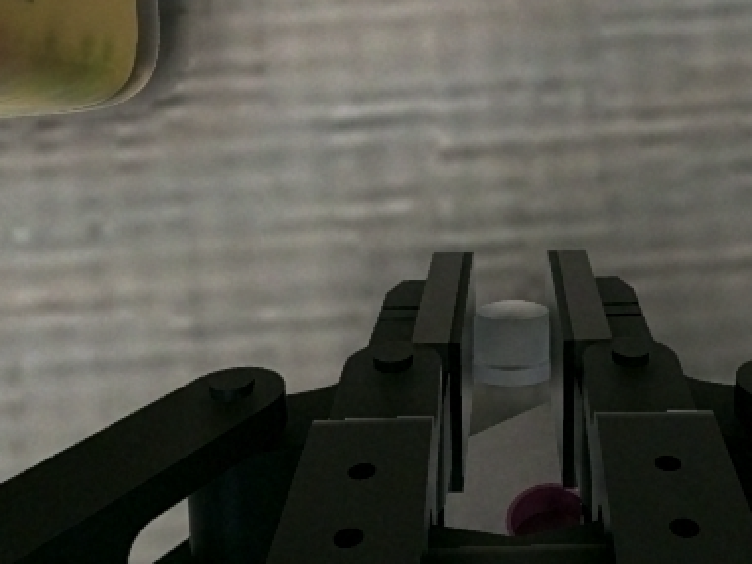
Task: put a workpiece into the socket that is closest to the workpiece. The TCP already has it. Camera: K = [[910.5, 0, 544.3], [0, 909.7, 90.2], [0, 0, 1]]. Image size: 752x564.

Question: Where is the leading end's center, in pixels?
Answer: [512, 371]
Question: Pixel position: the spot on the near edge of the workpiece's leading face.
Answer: [511, 386]
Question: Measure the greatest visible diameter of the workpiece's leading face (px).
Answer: 84
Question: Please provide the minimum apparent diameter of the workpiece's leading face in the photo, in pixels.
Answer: 28
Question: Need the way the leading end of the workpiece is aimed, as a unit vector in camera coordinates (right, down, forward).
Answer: [0.00, 1.00, 0.04]
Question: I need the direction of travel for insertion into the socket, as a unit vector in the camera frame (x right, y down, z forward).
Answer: [0.00, 0.90, 0.43]
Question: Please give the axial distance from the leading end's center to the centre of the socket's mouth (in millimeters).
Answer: 38.6
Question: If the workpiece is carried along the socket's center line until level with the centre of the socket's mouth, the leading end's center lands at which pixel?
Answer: [516, 530]
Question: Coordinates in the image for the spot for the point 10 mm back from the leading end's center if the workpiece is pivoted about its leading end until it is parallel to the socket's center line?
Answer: [511, 324]
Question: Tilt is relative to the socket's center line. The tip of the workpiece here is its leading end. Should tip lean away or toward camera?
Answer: away
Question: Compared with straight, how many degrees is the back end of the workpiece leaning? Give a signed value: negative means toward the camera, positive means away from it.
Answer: +23°
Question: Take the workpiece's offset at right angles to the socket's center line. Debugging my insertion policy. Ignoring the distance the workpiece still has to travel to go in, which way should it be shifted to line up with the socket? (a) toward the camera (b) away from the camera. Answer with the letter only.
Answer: b
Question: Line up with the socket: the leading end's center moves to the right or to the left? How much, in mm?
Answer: 6.6 mm right
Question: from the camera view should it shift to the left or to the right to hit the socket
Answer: to the right
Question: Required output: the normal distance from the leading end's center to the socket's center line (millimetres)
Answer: 7.0
